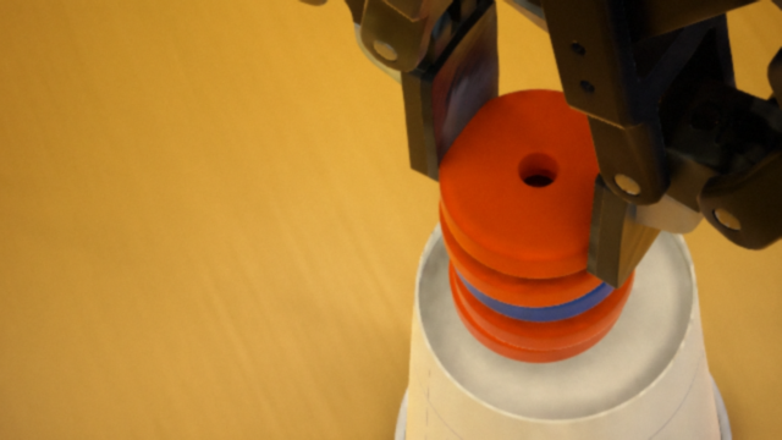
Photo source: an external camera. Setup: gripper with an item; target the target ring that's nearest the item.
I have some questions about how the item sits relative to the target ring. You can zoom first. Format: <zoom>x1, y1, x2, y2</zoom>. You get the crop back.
<zoom>412, 0, 782, 370</zoom>
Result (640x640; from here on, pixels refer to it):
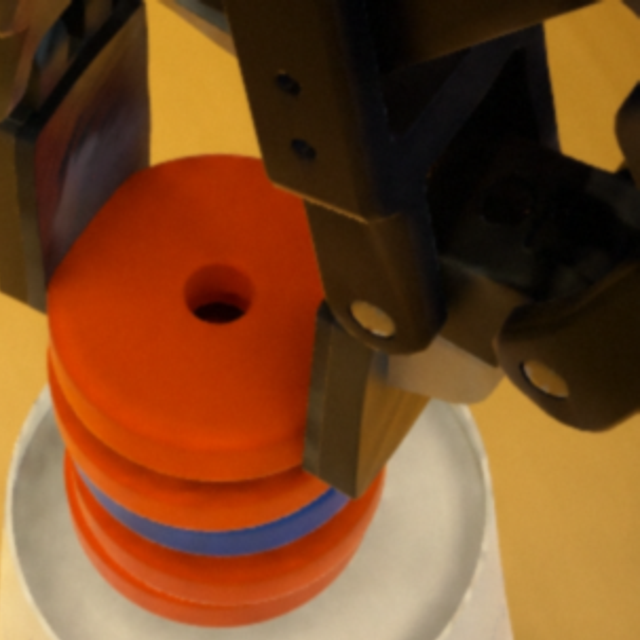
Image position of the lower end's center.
(218, 337)
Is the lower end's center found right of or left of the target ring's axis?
Right
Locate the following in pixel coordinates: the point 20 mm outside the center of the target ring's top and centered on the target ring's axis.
(207, 267)
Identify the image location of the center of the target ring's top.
(212, 348)
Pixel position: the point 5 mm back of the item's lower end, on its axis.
(218, 315)
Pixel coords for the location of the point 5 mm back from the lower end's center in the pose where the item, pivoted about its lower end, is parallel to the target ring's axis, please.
(216, 317)
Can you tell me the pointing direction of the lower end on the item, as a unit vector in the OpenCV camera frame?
[0.06, 0.48, 0.87]
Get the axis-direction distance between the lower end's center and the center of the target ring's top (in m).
0.0028 m
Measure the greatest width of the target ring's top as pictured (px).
331 px
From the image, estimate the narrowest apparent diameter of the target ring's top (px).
297 px
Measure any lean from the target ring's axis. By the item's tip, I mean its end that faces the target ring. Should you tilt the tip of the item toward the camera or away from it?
away
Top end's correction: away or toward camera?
toward
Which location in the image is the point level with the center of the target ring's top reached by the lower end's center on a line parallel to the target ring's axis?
(218, 348)
